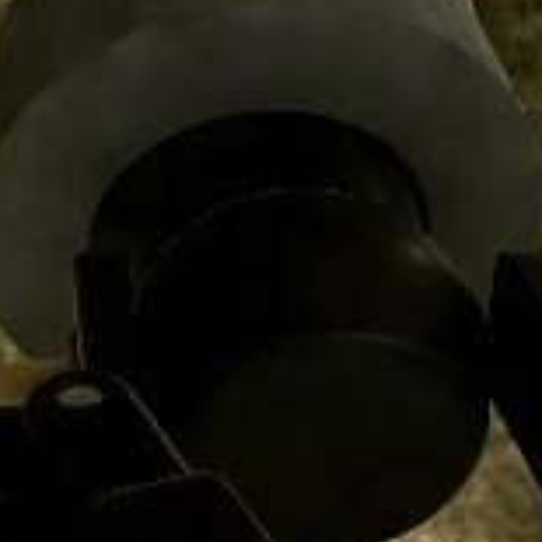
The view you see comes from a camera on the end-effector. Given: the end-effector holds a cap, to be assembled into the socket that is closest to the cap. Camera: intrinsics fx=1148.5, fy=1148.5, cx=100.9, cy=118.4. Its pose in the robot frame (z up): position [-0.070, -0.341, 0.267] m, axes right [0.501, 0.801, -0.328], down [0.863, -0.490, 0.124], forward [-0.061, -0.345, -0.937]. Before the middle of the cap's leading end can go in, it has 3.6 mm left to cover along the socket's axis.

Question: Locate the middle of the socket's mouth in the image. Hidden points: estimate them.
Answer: (257, 248)
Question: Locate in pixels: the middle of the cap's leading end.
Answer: (275, 258)
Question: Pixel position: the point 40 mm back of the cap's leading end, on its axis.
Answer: (320, 440)
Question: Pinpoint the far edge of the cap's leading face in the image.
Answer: (296, 365)
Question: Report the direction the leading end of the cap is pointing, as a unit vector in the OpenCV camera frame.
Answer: [-0.02, -0.50, 0.86]
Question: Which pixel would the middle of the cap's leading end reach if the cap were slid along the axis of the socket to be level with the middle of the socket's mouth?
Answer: (272, 243)
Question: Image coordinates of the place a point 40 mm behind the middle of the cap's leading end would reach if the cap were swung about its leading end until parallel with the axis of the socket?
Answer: (317, 463)
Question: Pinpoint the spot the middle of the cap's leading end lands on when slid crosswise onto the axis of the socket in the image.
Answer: (260, 263)
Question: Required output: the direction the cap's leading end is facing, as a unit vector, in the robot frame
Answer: [-0.50, -0.07, -0.87]
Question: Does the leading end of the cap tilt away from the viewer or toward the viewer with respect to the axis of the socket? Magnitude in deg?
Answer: away, 6 degrees
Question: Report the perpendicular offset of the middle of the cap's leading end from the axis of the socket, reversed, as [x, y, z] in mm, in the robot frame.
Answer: [-0.5, -2.5, 0.4]
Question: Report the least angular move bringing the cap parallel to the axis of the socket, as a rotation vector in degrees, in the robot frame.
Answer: [3, 5, -2]
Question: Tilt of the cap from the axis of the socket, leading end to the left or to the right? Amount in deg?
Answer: left, 1 degree
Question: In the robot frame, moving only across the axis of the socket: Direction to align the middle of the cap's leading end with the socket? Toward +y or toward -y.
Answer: -y
